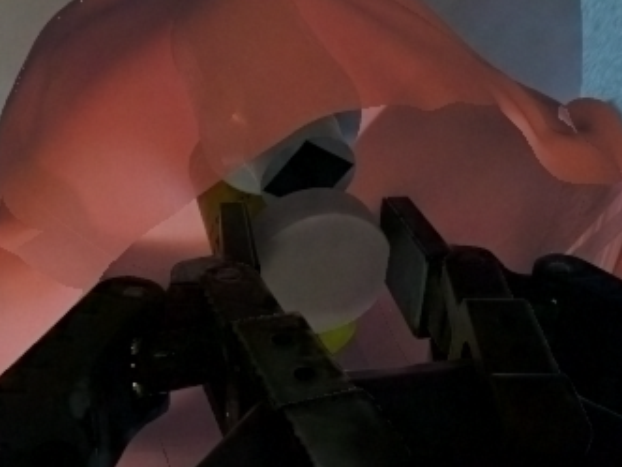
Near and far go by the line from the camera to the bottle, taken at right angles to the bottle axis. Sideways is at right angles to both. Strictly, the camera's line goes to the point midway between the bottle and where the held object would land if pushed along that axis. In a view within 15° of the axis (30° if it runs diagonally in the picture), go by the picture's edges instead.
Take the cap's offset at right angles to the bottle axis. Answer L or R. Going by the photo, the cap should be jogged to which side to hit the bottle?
R
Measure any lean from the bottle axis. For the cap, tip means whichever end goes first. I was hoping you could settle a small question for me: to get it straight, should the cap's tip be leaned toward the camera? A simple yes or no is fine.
Yes
